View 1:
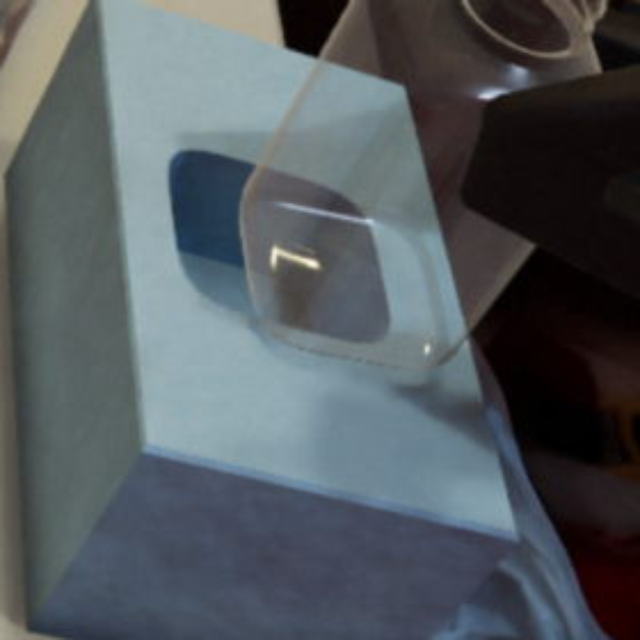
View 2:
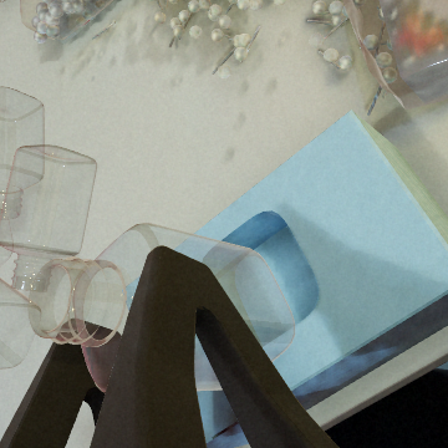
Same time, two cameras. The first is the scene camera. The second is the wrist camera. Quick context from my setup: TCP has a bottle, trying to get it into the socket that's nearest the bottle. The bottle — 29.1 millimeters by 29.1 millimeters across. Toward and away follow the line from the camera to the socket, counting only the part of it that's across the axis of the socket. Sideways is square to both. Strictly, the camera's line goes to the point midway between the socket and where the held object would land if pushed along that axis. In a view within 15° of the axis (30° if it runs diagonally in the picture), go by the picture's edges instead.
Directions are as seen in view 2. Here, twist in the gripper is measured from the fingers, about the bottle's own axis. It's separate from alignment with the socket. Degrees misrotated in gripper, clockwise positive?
-3.5°
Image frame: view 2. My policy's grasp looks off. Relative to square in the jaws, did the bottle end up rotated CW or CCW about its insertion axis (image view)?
CCW
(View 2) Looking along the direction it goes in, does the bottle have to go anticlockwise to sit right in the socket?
No
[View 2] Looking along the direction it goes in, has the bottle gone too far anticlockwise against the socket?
Yes
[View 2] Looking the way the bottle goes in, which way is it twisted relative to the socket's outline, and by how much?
Counterclockwise, 2.2°
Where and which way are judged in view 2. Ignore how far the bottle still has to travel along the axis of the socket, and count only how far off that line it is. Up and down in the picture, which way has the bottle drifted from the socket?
Down
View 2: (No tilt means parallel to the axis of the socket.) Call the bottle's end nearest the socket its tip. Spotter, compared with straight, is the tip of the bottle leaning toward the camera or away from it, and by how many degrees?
Toward the camera, 4.9°
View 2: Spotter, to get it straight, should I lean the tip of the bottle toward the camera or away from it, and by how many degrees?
Away from the camera, 4.9°
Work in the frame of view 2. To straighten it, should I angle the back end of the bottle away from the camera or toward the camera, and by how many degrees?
Toward the camera, 4.9 degrees
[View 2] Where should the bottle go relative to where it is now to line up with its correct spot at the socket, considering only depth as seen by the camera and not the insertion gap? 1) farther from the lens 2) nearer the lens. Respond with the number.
2
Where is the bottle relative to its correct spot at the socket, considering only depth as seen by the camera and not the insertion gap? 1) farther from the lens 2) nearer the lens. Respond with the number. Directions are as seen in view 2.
1
